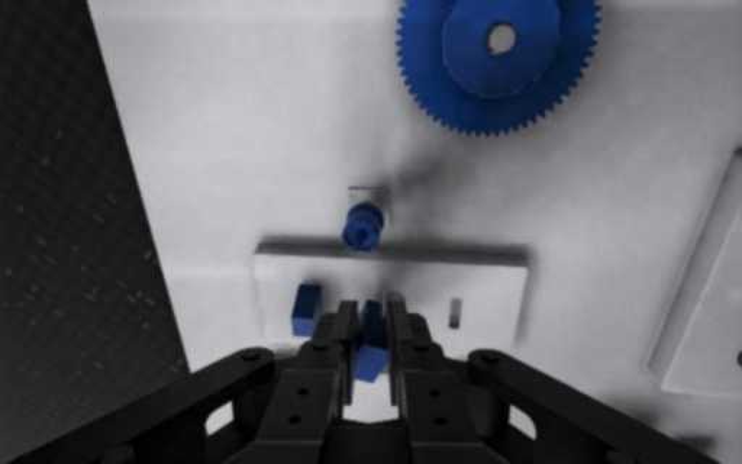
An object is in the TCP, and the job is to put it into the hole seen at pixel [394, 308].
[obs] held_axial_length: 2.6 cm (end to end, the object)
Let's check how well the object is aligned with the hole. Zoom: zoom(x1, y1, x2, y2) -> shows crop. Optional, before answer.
zoom(280, 240, 430, 390)
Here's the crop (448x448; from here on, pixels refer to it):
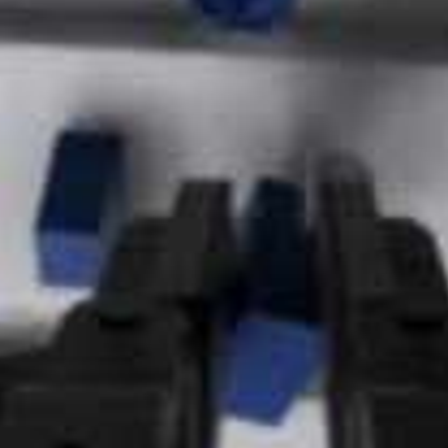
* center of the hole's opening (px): [340, 203]
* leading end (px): [265, 220]
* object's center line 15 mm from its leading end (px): [264, 304]
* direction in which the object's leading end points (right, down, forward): [0.01, -0.58, 0.81]
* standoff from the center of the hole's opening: 6.4 mm
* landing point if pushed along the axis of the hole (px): [270, 193]
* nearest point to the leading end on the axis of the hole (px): [337, 230]
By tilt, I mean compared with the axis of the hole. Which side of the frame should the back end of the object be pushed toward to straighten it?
Left
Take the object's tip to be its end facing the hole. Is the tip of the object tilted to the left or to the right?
The tip is tilted to the left.
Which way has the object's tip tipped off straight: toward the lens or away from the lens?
Toward the lens, by 8.2°.
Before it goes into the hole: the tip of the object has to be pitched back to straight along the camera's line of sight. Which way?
Away from the lens
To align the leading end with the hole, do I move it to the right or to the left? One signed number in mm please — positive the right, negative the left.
+10.5
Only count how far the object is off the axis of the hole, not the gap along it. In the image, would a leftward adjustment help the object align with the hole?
No
